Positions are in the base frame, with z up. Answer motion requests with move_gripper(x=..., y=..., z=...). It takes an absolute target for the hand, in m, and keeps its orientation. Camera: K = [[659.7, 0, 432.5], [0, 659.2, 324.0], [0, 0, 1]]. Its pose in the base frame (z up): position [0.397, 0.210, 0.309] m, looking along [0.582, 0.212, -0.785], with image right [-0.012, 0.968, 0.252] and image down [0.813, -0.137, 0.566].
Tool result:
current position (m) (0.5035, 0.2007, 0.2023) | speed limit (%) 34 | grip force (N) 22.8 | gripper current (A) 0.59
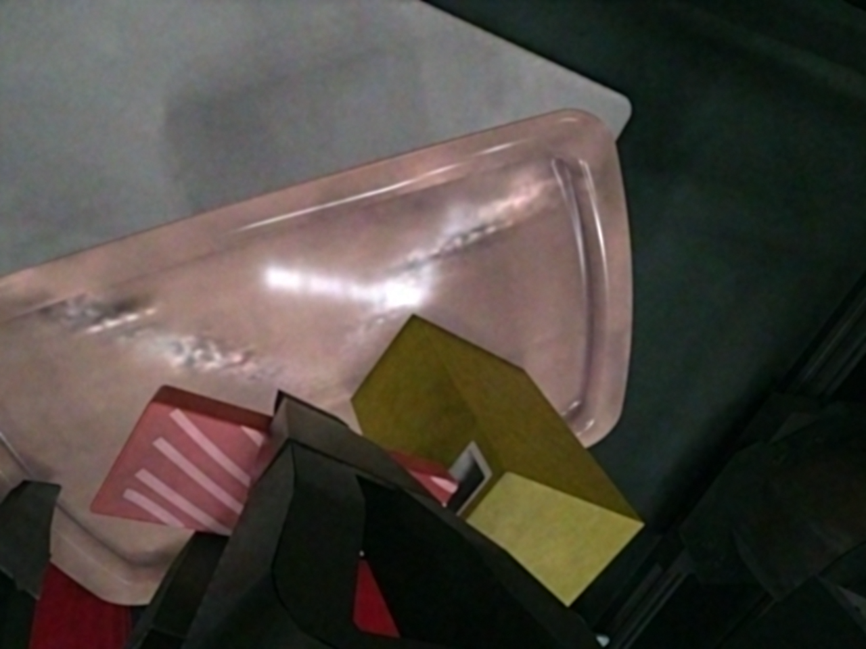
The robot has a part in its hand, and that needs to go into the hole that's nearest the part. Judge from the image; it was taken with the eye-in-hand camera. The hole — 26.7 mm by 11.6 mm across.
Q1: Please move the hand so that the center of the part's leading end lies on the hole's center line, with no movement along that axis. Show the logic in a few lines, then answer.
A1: Now at (0.5035, 0.2007, 0.2023)
Move by (-0.0026, 0.0020, -0.0033)
x: 0.5035 - 0.0026 = 0.5009
y: 0.2007 + 0.0020 = 0.2027
z: 0.2023 - 0.0033 = 0.1990
Final answer: move_gripper(x=0.5009, y=0.2027, z=0.1990)

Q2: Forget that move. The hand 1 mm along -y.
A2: move_gripper(x=0.5035, y=0.1997, z=0.2023)
